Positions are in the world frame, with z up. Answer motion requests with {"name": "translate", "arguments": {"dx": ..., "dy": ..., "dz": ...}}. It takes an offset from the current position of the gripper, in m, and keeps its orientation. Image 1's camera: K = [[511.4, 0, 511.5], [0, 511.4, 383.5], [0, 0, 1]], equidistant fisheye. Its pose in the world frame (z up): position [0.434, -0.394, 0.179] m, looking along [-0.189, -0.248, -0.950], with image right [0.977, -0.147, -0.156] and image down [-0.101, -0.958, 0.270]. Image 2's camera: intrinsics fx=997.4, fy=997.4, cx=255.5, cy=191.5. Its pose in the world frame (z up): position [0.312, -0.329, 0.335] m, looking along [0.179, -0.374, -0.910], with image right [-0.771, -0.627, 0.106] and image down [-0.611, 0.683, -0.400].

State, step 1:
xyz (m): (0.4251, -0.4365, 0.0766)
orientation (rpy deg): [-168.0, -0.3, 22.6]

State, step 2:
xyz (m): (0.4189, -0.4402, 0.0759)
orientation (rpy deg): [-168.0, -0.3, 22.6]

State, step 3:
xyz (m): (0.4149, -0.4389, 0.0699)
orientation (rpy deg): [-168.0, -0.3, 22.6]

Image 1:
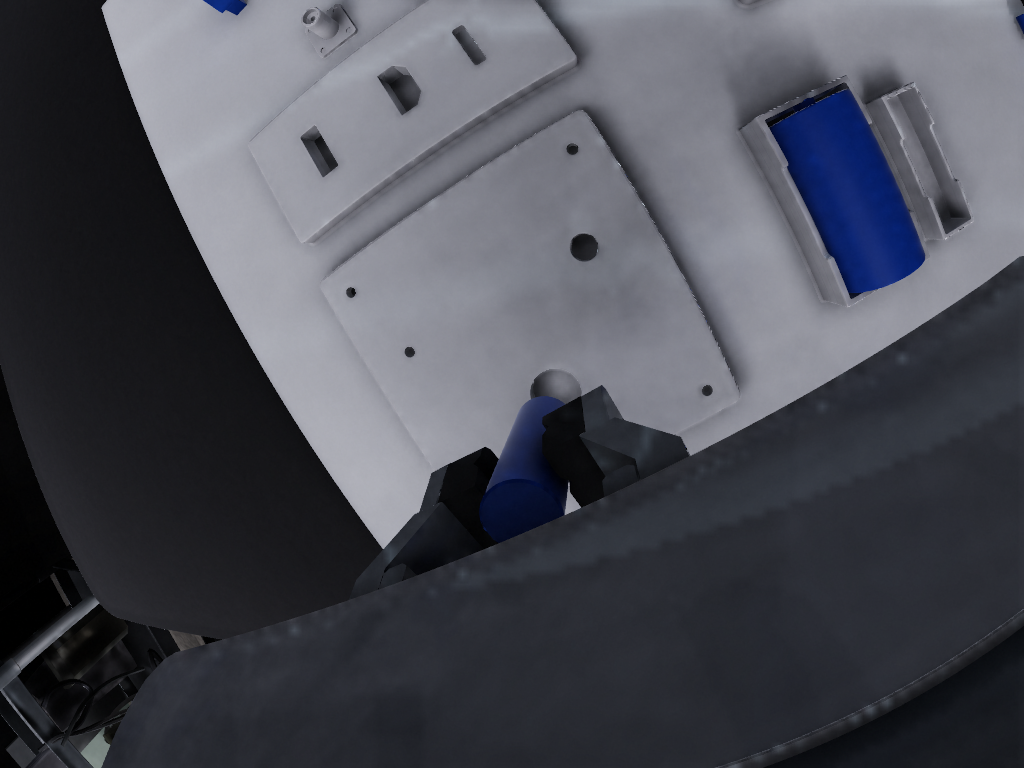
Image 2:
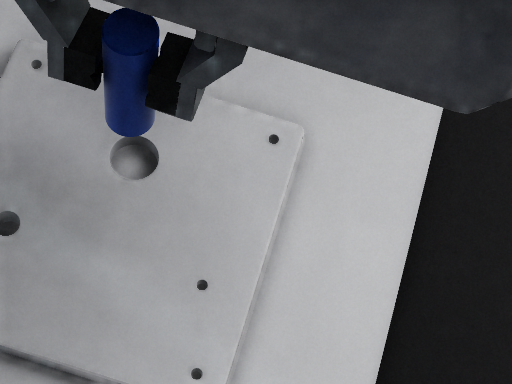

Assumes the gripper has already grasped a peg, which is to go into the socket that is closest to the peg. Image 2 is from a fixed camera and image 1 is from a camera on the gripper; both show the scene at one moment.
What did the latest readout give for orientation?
[-168.0, -0.3, 22.6]
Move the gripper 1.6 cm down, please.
{"name": "translate", "arguments": {"dx": 0.0000, "dy": 0.0000, "dz": -0.0160}}
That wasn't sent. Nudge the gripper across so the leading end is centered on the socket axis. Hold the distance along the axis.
{"name": "translate", "arguments": {"dx": 0.0001, "dy": -0.0017, "dz": 0.0000}}
